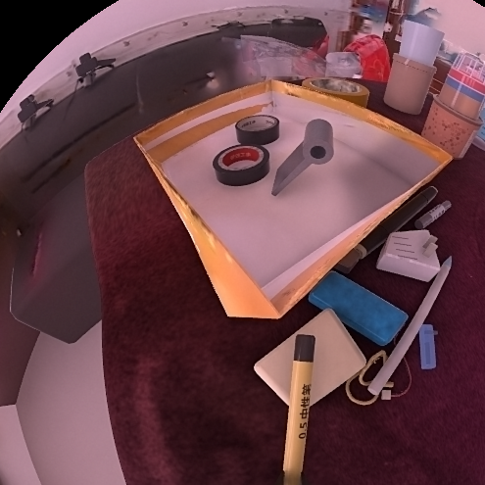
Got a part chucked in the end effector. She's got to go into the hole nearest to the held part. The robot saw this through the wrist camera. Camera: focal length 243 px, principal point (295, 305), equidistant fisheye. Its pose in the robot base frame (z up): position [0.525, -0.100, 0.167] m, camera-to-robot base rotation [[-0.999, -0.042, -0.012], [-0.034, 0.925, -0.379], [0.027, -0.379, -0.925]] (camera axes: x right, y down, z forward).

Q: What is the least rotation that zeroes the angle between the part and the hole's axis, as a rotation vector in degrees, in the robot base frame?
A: [13, -1, 0]

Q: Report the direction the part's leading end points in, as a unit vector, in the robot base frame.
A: [-0.05, -0.97, 0.22]

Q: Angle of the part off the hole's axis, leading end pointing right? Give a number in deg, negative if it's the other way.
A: 1

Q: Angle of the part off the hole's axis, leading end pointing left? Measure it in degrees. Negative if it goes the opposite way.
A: -1

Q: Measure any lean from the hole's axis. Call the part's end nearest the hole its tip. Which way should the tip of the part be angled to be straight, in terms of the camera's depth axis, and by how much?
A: Away from the camera, 13°

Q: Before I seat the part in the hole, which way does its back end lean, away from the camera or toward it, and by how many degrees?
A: Away from the camera, by 13 degrees.

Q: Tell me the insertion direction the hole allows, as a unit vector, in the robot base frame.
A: [-0.05, -1.00, 0.00]

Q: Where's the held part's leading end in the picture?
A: (305, 335)

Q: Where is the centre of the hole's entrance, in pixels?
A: (318, 152)

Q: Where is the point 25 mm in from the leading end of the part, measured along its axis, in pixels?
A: (300, 389)

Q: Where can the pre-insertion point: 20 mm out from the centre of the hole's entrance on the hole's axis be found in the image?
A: (317, 165)

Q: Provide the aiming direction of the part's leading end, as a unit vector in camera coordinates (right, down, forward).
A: [0.09, -0.98, 0.17]

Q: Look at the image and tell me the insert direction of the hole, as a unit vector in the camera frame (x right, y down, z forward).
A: [0.09, -0.92, 0.38]

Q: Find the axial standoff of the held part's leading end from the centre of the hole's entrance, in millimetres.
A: 147.5 mm

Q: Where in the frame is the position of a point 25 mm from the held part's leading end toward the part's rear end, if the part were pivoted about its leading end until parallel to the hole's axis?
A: (301, 389)

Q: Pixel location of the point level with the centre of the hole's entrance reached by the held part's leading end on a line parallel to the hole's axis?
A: (317, 152)
